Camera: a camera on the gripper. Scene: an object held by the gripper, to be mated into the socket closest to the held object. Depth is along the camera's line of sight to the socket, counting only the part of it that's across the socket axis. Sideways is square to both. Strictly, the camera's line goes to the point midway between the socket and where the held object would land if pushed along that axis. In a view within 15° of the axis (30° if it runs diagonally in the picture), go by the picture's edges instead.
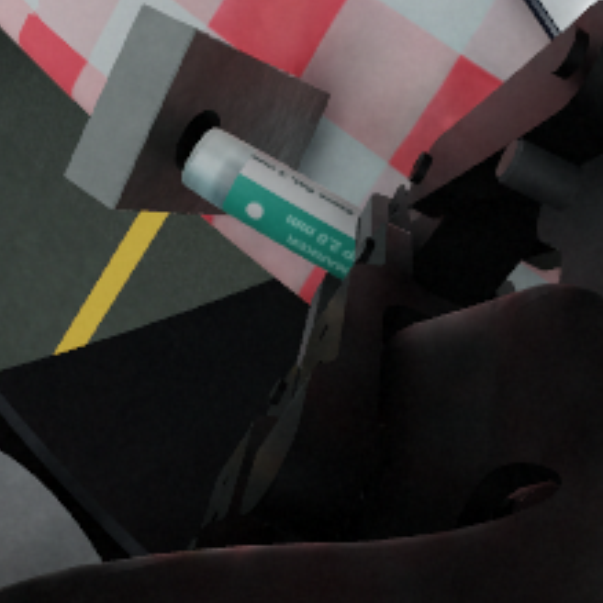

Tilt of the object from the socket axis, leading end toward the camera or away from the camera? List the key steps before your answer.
If it were straight, the object would be seen about 61° from end-on
It's seen about 78° from end-on
Its rear end leans 78 - 61 = 17° away from the camera, so its leading end points toward the camera
Final answer: Toward
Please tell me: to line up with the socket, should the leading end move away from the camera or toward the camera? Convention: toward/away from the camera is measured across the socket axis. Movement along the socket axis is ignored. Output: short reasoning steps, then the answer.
Leading end at x=196, y=153, socket at x=198, y=141
Gap along the axis ≈ 5.6 mm
Pushed straight in, it lands at x=178, y=143
Its miss has a component of 16.0 px toward the camera
Scale that way ≈ 2.11 px/mm
Offset = 16.0 / 2.11 = 7.6 mm
Final answer: Away
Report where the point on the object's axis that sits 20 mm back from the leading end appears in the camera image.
x=270, y=198
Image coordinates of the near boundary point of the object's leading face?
x=190, y=150
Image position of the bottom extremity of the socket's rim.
x=181, y=171
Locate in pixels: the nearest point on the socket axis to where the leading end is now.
x=215, y=151
